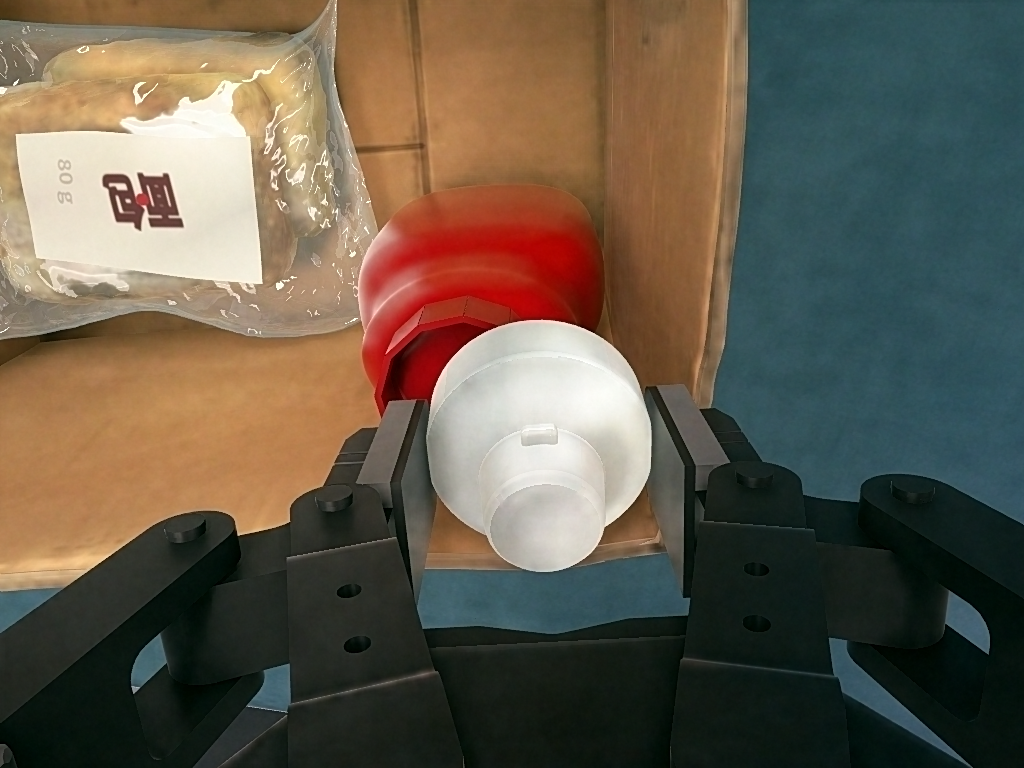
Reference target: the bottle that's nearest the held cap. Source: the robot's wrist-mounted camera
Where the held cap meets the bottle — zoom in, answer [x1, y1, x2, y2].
[280, 200, 810, 730]
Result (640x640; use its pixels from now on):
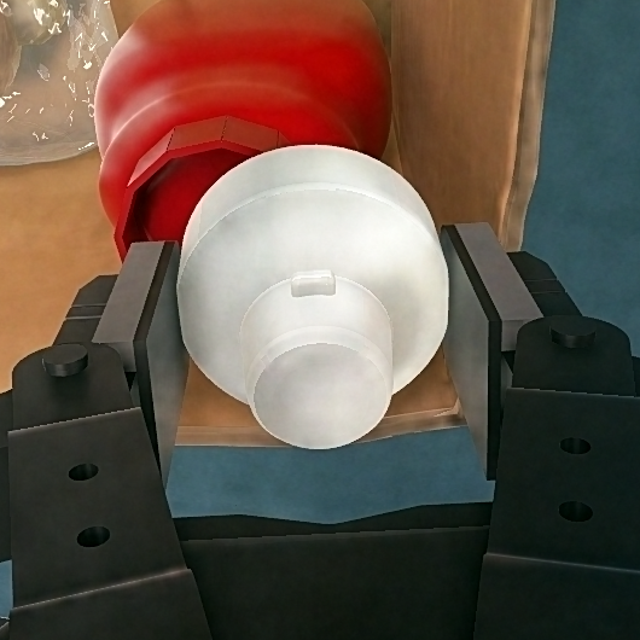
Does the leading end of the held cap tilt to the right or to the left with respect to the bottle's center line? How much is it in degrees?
left, 2°
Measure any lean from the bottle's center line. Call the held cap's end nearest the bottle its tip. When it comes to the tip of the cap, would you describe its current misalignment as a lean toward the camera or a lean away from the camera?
Toward
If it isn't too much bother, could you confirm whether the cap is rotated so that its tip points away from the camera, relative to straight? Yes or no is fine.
No
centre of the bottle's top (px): (220, 241)
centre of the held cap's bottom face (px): (310, 260)
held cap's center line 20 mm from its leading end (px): (315, 330)
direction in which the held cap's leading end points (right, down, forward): [-0.01, -0.48, 0.88]
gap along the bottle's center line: 6.2 mm
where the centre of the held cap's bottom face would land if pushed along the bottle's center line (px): (309, 244)
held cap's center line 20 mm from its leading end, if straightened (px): (311, 319)
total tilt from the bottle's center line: 6°
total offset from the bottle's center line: 15.0 mm
